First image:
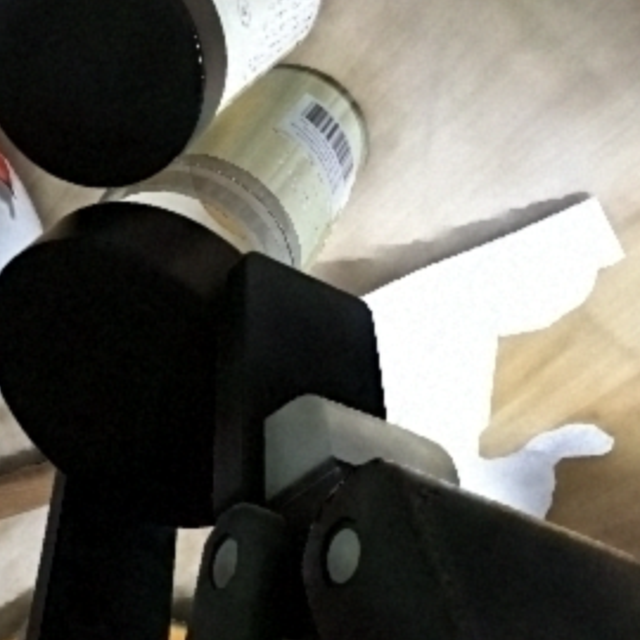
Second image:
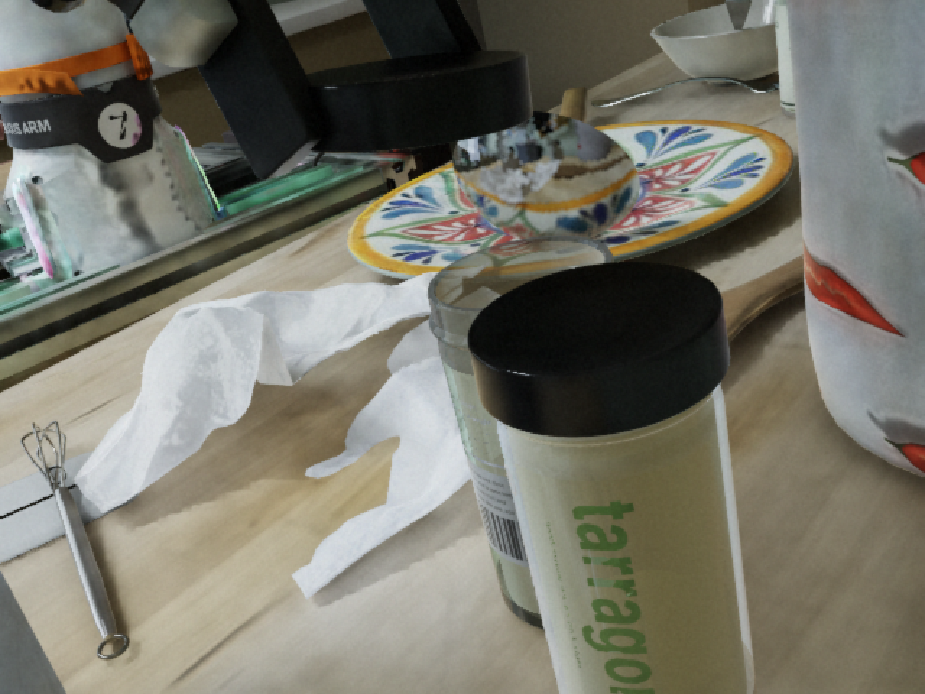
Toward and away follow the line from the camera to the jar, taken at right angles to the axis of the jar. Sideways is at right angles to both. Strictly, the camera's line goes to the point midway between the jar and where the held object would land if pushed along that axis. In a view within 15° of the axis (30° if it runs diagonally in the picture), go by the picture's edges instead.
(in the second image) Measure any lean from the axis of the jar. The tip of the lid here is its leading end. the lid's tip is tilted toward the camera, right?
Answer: yes
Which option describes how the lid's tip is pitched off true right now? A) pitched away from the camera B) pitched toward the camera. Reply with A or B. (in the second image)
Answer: B
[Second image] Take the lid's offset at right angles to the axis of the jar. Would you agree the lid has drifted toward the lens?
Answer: Yes
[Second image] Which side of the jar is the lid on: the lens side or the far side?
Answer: the lens side
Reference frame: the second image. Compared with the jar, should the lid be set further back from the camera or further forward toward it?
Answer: Further back
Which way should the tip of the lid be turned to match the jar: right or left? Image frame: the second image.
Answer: Right
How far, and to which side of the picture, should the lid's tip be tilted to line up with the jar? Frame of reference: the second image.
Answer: 6° to the right
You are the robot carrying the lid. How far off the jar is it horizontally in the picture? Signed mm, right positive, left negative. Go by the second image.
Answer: -16 mm
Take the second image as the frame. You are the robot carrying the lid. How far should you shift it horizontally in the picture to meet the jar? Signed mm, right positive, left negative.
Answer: +16 mm
